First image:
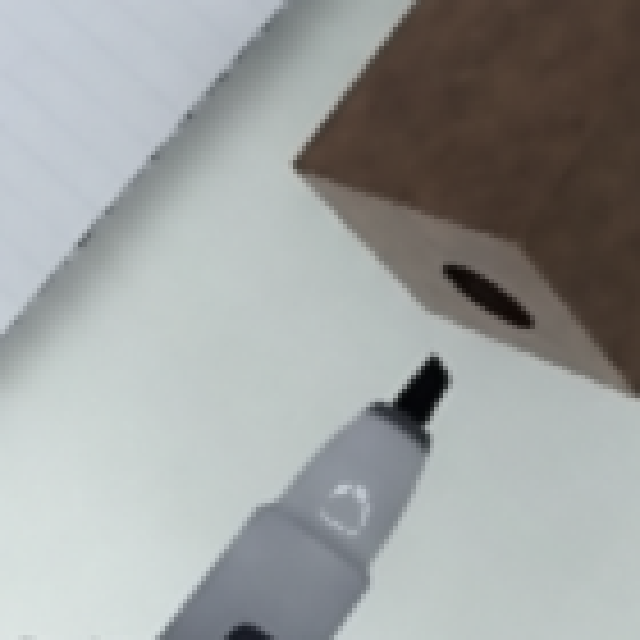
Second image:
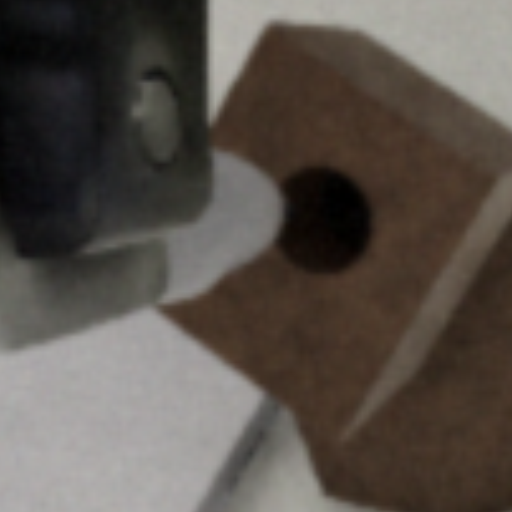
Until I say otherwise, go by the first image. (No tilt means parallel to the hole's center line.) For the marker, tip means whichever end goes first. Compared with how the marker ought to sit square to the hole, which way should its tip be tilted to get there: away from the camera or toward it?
Toward it

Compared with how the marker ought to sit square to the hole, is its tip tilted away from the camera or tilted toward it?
Away from the camera

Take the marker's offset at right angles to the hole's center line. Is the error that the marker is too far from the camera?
No

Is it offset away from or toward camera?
Toward
